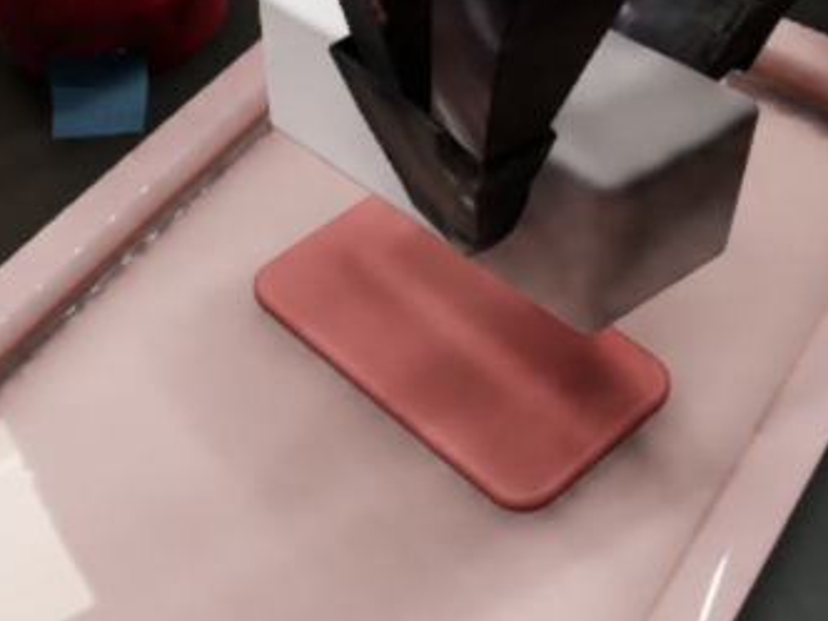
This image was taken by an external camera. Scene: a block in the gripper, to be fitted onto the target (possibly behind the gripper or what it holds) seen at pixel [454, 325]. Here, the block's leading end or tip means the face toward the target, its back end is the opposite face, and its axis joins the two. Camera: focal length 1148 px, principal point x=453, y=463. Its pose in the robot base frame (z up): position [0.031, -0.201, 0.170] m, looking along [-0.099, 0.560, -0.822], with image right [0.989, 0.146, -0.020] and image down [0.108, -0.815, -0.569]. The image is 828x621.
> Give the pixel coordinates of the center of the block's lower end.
x=484, y=191

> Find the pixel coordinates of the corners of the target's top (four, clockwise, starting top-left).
x=234, y=278, x=398, y=170, x=690, y=375, x=524, y=519

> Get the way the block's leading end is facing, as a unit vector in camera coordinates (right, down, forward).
[-0.02, 0.68, 0.73]

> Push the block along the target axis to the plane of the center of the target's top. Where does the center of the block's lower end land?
x=484, y=346

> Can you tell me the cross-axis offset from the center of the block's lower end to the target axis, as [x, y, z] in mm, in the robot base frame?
[-6.2, 4.4, 0.0]

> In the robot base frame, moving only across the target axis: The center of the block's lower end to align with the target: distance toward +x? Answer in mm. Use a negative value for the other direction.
-6.2

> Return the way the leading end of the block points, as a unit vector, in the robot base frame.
[-0.02, -0.15, -0.99]

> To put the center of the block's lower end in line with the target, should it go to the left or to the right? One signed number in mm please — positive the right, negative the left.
-5.5

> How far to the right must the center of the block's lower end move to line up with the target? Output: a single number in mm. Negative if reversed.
-5.5

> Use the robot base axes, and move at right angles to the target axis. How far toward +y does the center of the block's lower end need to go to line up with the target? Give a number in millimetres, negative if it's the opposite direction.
4.4

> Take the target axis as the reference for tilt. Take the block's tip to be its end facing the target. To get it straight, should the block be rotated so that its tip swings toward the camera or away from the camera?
Away from the camera

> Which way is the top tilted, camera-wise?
Away from the camera.

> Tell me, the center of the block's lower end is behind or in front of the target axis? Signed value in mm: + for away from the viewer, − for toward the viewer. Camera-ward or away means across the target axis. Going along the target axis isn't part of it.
-5.3

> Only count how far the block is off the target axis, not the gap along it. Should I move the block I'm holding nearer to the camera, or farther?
I should move it farther.
